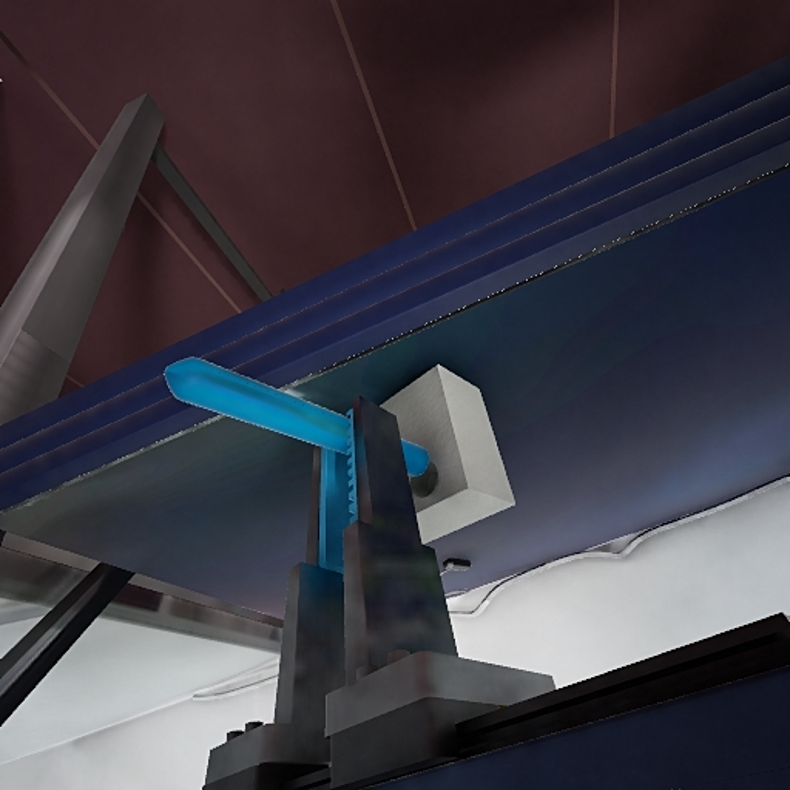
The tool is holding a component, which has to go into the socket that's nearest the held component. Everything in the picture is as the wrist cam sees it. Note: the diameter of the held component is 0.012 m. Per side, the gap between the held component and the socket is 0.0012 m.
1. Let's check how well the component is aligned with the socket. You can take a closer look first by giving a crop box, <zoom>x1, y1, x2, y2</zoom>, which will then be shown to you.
<zoom>300, 390, 470, 560</zoom>
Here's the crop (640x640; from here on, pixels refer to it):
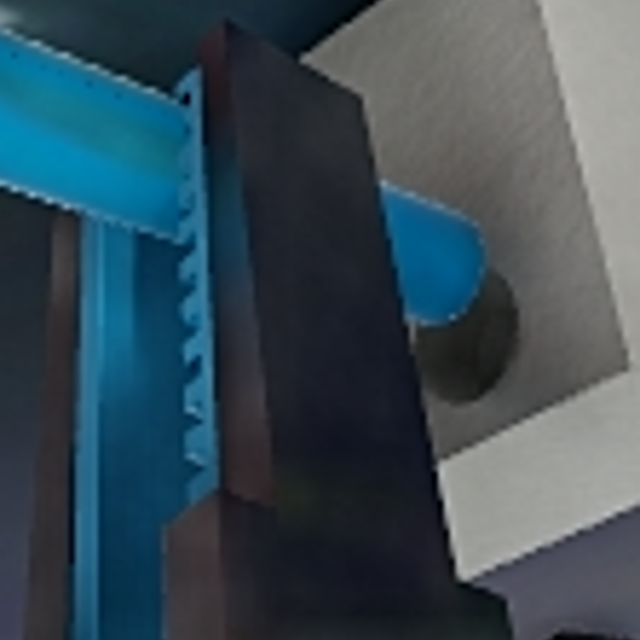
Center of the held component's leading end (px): (443, 268)
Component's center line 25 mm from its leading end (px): (267, 204)
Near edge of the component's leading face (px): (483, 282)
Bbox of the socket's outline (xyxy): [413, 264, 518, 405]
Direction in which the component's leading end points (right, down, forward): [0.70, 0.34, 0.63]
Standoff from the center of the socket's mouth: 1.6 mm
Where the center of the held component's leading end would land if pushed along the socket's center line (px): (453, 272)
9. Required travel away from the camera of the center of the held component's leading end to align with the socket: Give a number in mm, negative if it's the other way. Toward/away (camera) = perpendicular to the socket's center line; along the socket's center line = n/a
-4.2
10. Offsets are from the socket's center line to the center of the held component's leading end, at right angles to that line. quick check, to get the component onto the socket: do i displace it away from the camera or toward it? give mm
toward the camera, 4.2 mm
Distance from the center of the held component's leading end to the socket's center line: 7.0 mm
